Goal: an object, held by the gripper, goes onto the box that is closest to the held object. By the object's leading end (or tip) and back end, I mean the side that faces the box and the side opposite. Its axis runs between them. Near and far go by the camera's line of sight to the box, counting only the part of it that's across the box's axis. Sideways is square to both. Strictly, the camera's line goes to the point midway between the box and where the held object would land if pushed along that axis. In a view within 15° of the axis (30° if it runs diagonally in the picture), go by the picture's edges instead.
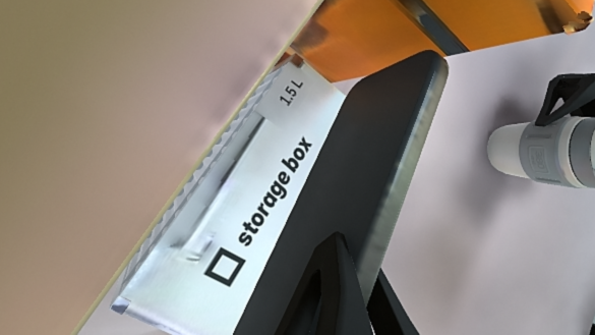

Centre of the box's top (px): [269, 200]
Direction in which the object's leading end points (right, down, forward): [-0.49, 0.16, 0.86]
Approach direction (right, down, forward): [-0.44, 0.05, 0.90]
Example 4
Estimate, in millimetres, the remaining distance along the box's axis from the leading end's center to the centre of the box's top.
Unclear from this far: probably 74 to 103 mm. A closer look would settle it.
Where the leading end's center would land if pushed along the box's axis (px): [261, 191]
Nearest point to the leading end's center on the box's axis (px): [309, 225]
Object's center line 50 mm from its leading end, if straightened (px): [338, 236]
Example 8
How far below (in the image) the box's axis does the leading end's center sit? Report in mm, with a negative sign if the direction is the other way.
-2.6
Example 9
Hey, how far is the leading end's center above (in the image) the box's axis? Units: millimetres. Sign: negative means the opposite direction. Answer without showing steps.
2.6
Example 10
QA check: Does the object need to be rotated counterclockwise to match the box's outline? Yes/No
No
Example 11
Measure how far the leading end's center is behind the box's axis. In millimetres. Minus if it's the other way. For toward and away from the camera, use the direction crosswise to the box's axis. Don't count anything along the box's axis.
-8.9
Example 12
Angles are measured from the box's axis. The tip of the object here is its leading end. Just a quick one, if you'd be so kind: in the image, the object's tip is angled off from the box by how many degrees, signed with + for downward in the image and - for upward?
+7°
